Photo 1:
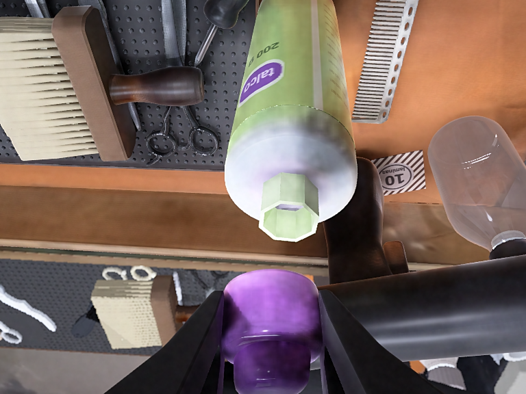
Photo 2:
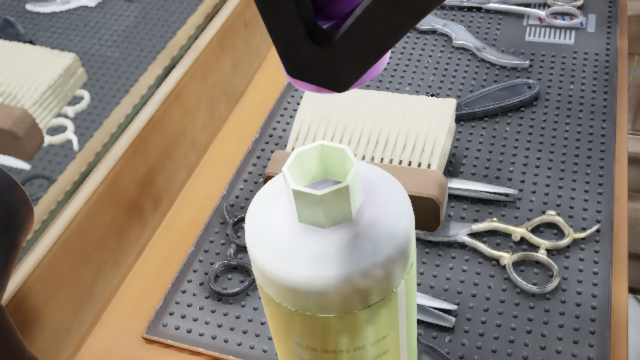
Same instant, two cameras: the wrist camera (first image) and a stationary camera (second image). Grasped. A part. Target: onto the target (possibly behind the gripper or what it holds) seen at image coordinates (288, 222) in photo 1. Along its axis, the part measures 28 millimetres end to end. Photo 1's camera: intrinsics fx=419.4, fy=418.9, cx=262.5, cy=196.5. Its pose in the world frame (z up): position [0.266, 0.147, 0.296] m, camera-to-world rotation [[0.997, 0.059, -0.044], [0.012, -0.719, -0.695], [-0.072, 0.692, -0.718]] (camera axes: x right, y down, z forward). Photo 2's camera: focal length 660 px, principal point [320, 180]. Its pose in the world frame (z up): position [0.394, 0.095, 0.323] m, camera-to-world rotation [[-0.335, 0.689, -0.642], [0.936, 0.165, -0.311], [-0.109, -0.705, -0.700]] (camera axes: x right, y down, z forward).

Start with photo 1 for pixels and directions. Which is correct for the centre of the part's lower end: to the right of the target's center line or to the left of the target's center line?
left
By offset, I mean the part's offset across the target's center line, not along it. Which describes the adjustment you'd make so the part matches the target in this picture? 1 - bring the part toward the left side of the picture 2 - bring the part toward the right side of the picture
2
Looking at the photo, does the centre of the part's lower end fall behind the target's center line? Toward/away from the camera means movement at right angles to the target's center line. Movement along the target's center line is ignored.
no
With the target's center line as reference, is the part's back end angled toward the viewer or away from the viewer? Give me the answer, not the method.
away
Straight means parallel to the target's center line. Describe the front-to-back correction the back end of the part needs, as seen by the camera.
Leaning toward the camera
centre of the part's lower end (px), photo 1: [270, 292]
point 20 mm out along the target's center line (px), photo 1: [286, 267]
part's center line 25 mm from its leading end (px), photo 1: [272, 382]
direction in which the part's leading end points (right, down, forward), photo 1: [-0.01, -0.74, 0.67]
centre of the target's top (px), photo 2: [320, 166]
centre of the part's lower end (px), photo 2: [337, 59]
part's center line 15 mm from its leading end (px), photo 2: [325, 9]
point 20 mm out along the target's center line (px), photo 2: [312, 111]
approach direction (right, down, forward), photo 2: [0.11, 0.71, 0.70]
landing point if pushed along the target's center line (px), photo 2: [347, 159]
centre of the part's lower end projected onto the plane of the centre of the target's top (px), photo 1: [276, 208]
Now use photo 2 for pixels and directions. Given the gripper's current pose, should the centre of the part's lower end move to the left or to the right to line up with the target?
left
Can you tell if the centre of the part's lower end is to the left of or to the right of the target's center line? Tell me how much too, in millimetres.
right, 8 mm
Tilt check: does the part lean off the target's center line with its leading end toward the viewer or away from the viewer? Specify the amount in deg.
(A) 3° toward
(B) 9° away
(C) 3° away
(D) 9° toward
C
